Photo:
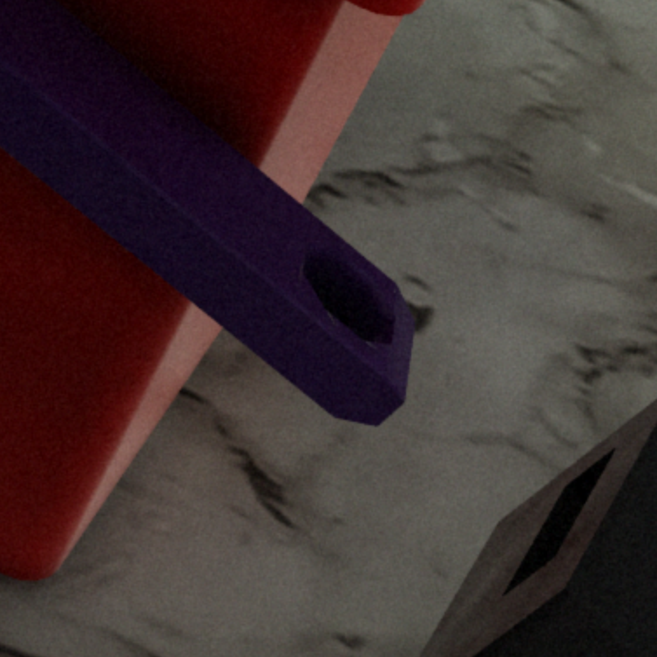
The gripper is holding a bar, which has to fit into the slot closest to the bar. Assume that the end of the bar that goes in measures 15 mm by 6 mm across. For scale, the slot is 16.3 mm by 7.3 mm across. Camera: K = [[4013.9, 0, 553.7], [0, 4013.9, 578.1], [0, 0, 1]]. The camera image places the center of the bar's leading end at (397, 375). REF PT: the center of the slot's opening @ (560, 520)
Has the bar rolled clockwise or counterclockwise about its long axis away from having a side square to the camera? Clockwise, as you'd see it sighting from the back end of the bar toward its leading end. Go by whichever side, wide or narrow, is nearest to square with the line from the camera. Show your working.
Across its leading end, its midline runs from (378, 393) to (416, 358)
Square to the camera, that would run from (379, 397) to (415, 354)
So it's rolled about 26° clockwise
=> clockwise
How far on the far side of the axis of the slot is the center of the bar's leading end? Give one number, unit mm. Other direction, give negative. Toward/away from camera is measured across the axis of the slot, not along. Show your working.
Leading end at (397, 375), slot at (560, 520)
Gap along the axis ≈ 19.2 mm
Pushed straight in, it lands at (564, 531)
Its miss has a component of 10.6 px toward the camera
Scale that way ≈ 2.41 px/mm
Offset = 10.6 / 2.41 = 4.4 mm
=> -4.4
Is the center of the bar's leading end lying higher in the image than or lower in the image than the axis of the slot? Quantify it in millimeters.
lower, 0.4 mm
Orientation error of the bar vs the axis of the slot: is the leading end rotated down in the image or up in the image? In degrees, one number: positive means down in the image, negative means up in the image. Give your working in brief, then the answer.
Leading end at (397, 375)
30 mm back along its center line: (119, 146)
If it were straight, that would be at (127, 125)
The difference has a component of 21.5 px down in the image
At about 12.49 px/mm, that's 21.5 / 12.49 = 1.7 mm
Its back end leans asin(1.7 / 30) = 3° that way, so its leading end points up in the image
=> -3
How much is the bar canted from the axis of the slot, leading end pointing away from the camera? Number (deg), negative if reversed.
9
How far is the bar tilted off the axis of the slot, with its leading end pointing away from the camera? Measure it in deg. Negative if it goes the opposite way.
9
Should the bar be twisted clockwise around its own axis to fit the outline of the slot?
yes
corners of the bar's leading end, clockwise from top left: (384, 351), (422, 317), (410, 401), (372, 436)
